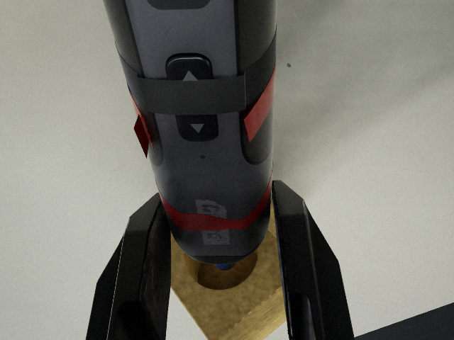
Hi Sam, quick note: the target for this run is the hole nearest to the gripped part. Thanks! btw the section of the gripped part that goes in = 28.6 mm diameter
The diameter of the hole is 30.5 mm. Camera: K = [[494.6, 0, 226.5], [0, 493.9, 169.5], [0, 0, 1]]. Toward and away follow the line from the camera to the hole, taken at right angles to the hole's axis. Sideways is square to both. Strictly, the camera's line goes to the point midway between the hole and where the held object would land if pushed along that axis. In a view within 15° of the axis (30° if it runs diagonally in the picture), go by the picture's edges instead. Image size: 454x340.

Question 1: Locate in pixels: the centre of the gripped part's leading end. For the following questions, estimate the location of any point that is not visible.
(224, 258)

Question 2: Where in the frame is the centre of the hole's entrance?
(220, 253)

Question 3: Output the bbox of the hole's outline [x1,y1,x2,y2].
[184, 219, 257, 289]

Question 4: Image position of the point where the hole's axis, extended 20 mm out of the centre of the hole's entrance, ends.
(211, 234)

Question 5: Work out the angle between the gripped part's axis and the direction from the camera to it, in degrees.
25.3°

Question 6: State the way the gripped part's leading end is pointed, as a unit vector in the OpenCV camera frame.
[0.05, 0.58, 0.82]

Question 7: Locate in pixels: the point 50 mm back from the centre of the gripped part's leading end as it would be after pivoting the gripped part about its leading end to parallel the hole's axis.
(198, 203)

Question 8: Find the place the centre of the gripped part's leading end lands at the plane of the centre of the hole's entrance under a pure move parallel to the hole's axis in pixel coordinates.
(225, 260)

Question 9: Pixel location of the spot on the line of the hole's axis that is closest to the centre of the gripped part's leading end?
(219, 251)

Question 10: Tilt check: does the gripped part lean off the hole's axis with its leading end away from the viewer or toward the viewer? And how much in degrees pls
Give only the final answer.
Toward, 1.8°

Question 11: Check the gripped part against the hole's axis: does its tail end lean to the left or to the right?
Right

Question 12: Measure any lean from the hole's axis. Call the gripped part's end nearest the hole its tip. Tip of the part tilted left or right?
Left

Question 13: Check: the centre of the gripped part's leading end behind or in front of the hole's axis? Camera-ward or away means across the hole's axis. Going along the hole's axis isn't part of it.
In front

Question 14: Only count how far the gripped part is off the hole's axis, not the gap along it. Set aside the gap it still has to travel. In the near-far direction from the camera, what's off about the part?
It's too near the camera.
